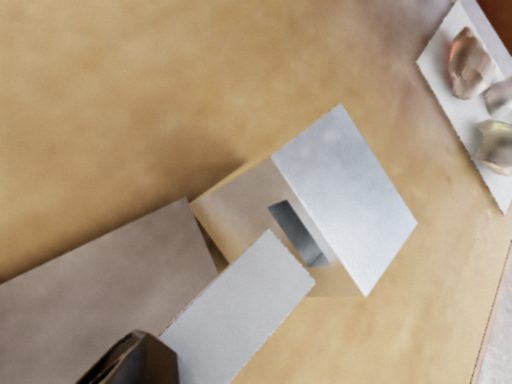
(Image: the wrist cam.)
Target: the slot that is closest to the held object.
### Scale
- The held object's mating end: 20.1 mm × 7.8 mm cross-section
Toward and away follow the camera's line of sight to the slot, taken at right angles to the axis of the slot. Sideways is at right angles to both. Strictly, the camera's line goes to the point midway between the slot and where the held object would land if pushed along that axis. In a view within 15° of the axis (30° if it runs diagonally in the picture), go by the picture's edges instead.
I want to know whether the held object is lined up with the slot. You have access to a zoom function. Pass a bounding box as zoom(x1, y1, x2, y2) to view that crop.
zoom(120, 124, 380, 384)
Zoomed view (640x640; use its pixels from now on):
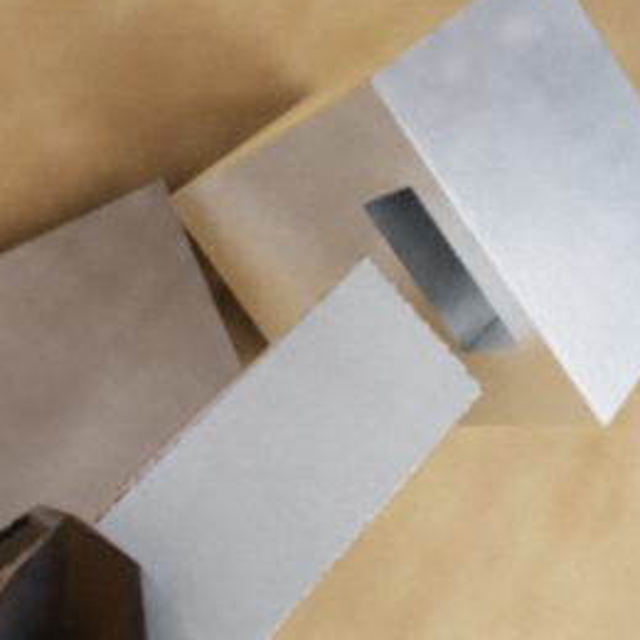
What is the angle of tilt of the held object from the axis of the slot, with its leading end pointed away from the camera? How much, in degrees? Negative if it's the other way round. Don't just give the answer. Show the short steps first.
If it were straight, the held object would be seen about 59° from end-on
It's seen about 68° from end-on
Its tail end leans 68 - 59 = 9° away from the camera, so its leading end points towards the camera
=> -9
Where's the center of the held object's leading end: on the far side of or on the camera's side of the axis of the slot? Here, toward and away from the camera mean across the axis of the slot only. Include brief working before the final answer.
Leading end at (414, 325), slot at (438, 273)
Gap along the axis ≈ 4.7 mm
Pushed straight in, it lands at (438, 300)
Its miss has a component of 19.3 px away from the camera
Scale that way ≈ 4.74 px/mm
Offset = 19.3 / 4.74 = 4.1 mm
=> far side
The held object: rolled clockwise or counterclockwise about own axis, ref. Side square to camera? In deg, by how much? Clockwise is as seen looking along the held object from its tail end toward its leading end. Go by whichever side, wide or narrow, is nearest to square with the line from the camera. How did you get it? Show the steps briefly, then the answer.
Across its leading end, its midline runs from (356, 261) to (473, 389)
Square to the camera, that would run from (353, 264) to (477, 387)
So it's rolled about 7° clockwise
=> 7 degrees clockwise
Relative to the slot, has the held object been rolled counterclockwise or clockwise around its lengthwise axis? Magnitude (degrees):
13 degrees counterclockwise
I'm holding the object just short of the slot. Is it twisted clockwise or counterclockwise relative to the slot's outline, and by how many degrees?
Counterclockwise, 13 degrees.
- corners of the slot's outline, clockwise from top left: (361, 204), (410, 185), (520, 346), (463, 353)
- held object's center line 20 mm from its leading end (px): (293, 450)
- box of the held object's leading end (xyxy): [346, 253, 487, 393]
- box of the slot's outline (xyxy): [361, 185, 520, 353]
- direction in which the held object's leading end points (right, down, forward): [0.68, -0.59, 0.43]
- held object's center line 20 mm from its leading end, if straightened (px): (300, 444)
